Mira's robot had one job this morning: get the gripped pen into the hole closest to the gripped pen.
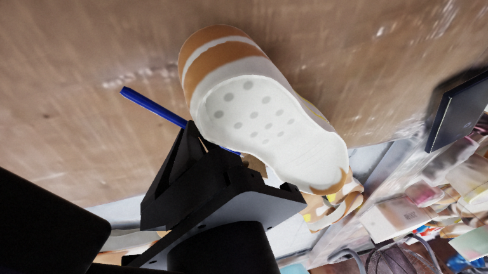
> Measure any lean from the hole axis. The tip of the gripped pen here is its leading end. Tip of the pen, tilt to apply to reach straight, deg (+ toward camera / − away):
-14°

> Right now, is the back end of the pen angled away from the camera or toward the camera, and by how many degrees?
Away from the camera, 14 degrees

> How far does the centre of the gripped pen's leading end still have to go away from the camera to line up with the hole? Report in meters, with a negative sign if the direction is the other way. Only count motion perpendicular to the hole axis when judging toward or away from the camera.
0.006

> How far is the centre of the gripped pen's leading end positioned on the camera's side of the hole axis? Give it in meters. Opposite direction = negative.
0.006
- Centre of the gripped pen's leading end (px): (244, 157)
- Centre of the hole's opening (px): (245, 164)
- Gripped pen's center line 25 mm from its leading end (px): (228, 148)
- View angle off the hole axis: 34 deg
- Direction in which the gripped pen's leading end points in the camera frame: [0.67, 0.43, 0.61]
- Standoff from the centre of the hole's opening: 0.016 m
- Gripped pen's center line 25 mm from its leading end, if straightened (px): (230, 152)
